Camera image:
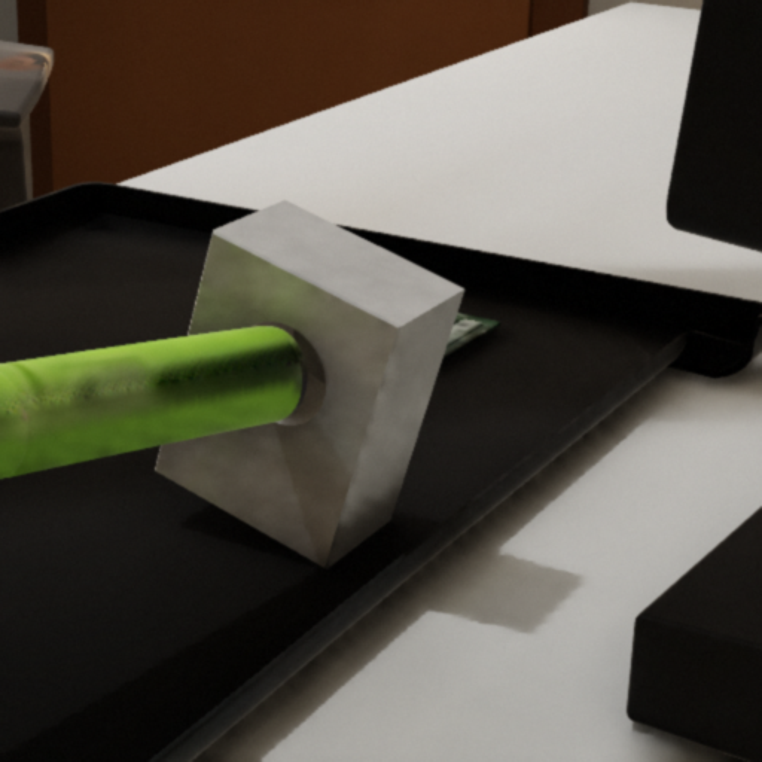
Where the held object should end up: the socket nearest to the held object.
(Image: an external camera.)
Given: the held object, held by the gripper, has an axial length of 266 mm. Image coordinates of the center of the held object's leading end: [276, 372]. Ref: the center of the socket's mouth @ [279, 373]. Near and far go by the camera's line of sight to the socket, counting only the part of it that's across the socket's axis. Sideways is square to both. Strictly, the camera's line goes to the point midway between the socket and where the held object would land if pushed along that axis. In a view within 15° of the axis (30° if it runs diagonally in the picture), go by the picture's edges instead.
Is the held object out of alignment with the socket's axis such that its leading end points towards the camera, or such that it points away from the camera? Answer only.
Towards
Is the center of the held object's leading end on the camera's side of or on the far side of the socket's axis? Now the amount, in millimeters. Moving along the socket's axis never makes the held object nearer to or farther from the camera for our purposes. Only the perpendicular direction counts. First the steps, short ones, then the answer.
Leading end at [276, 372], socket at [279, 373]
Gap along the axis ≈ 2.5 mm
Pushed straight in, it lands at [282, 368]
Its miss has a component of 5.5 px towards the camera
Scale that way ≈ 4.0 px/mm
Offset = 5.5 / 4.0 = 1.4 mm
Final answer: Camera's side, 1.4 mm
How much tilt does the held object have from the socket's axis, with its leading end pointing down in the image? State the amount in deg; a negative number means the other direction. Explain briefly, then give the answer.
Leading end at [276, 372]
50 mm back along its center line: [84, 406]
If it were straight, that would be at [123, 458]
The difference has a component of 64.7 px up in the image
At about 5.72 px/mm, that's 64.7 / 5.72 = 11.3 mm
Its back end leans asin(11.3 / 50) = 13° that way, so its leading end points down in the image
Final answer: +13
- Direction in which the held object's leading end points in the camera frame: [0.63, -0.12, 0.77]
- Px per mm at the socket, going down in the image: 5.0
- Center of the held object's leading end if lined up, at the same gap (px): [272, 377]
